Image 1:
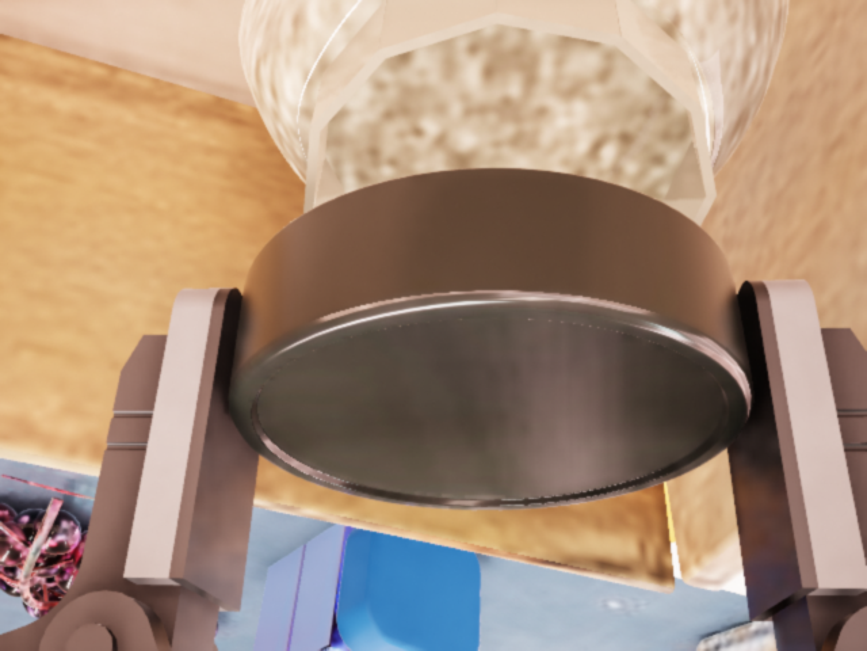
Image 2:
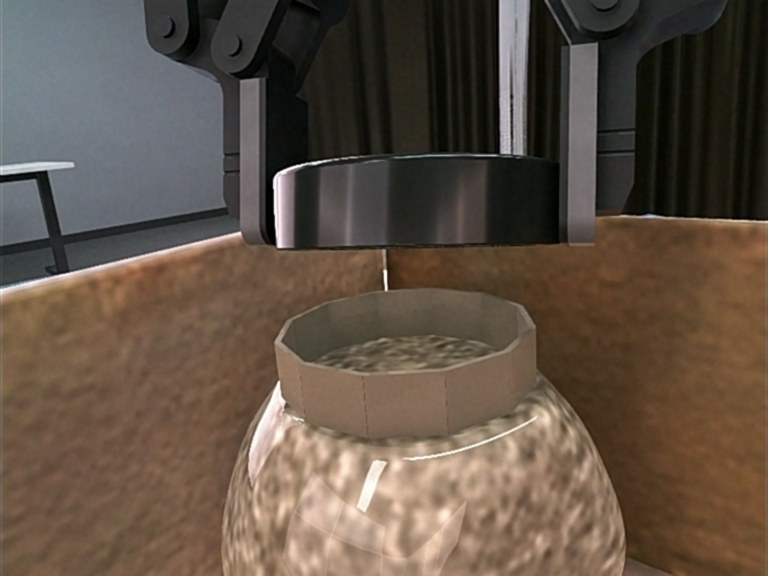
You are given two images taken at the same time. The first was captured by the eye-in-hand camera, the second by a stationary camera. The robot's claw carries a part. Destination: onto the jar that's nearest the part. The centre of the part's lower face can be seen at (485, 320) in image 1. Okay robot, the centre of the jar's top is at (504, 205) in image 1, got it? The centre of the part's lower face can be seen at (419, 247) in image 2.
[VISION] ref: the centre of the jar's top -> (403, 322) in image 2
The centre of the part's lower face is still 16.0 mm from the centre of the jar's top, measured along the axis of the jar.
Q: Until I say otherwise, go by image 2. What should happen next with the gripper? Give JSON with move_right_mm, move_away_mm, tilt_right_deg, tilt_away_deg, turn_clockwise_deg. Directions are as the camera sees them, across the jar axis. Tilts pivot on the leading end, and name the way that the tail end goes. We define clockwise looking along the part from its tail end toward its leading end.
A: {"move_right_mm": -4.7, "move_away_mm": -5.9, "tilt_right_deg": -3, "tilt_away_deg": -13, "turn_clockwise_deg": 0}
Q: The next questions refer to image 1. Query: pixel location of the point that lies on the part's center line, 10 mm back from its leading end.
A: (486, 386)
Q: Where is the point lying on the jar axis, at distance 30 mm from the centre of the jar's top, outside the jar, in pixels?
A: (506, 366)
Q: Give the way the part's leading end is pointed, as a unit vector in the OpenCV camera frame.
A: [0.02, -0.87, 0.49]
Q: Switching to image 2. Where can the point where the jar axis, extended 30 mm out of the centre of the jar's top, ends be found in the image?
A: (394, 191)
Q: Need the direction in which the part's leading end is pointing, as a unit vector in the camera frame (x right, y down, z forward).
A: [0.02, 1.00, 0.06]
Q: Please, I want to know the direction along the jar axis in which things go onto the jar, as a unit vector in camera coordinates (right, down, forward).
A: [0.08, 0.96, 0.27]
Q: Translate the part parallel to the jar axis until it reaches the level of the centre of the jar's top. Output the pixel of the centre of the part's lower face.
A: (423, 313)
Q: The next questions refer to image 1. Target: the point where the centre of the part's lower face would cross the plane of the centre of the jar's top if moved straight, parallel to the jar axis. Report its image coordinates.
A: (486, 241)
